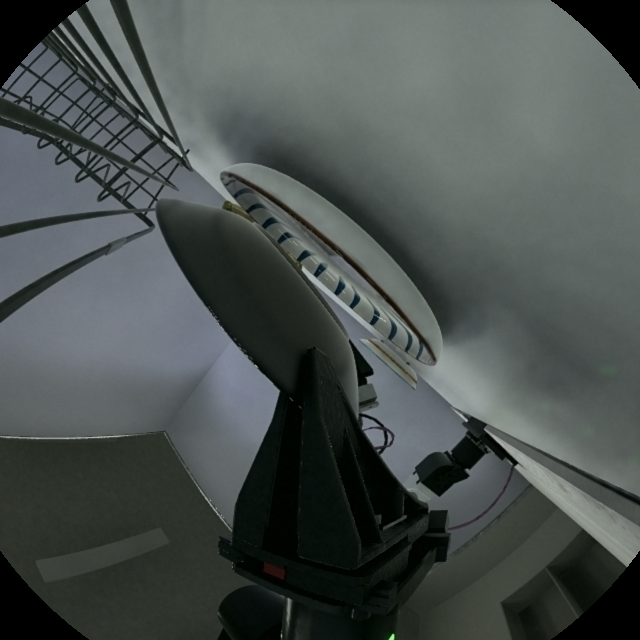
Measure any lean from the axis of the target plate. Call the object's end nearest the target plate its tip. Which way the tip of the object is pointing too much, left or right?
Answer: It points too much to the right.

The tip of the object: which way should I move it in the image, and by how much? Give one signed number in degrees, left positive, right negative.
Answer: 9°

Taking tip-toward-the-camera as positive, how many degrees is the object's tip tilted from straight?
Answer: -4 degrees

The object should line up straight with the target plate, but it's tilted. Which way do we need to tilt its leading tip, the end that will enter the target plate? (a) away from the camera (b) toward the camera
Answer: b

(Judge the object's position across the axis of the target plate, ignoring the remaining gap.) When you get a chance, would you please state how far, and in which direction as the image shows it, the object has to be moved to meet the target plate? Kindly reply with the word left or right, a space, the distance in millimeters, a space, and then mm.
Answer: right 9 mm

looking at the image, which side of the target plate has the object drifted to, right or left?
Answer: left
